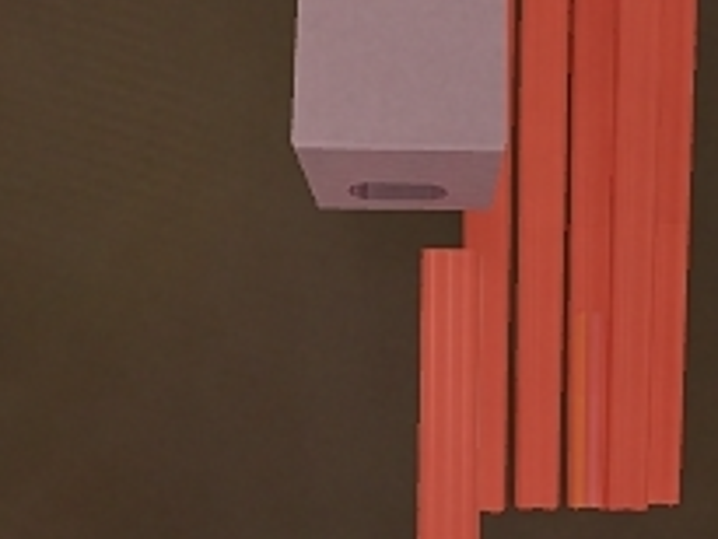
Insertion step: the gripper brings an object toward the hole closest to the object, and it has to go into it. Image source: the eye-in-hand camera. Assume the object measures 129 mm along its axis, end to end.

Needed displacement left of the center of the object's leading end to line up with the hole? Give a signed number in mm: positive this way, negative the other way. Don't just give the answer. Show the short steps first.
Leading end at (451, 251), hole at (397, 192)
Gap along the axis ≈ 5.0 mm
Pushed straight in, it lands at (452, 208)
Its miss has a component of 54.6 px right
Scale that way ≈ 9.05 px/mm
Offset = 54.6 / 9.05 = 6.0 mm
Answer: +6.0
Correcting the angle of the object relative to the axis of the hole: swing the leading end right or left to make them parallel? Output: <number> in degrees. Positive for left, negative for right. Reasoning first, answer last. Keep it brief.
Leading end at (451, 251)
20 mm back along its center line: (449, 430)
If it were straight, that would be at (449, 430)
The difference has a component of 0.3 px right
At about 9.12 px/mm, that's 0.3 / 9.12 = 0.0 mm
Its back end leans asin(0.0 / 20) = 0° that way
Answer: 0
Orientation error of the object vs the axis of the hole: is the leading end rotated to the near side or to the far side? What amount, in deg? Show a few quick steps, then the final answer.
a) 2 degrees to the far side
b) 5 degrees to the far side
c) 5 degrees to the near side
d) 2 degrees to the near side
If it were straight, the object would be seen about 78° from end-on
It's seen about 83° from end-on
Its back end leans 83 - 78 = 5° to the far side, so its leading end points to the near side
Answer: c
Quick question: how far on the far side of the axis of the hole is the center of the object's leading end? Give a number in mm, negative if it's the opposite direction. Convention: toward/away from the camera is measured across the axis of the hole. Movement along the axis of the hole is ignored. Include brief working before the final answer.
Leading end at (451, 251), hole at (397, 192)
Gap along the axis ≈ 5.0 mm
Pushed straight in, it lands at (452, 208)
Its miss has a component of 15.0 px to the far side
Scale that way ≈ 2.26 px/mm
Offset = 15.0 / 2.26 = 6.6 mm
Answer: +6.6
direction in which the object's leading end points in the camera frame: [0.01, -0.99, 0.13]
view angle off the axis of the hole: 75 degrees
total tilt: 5 degrees
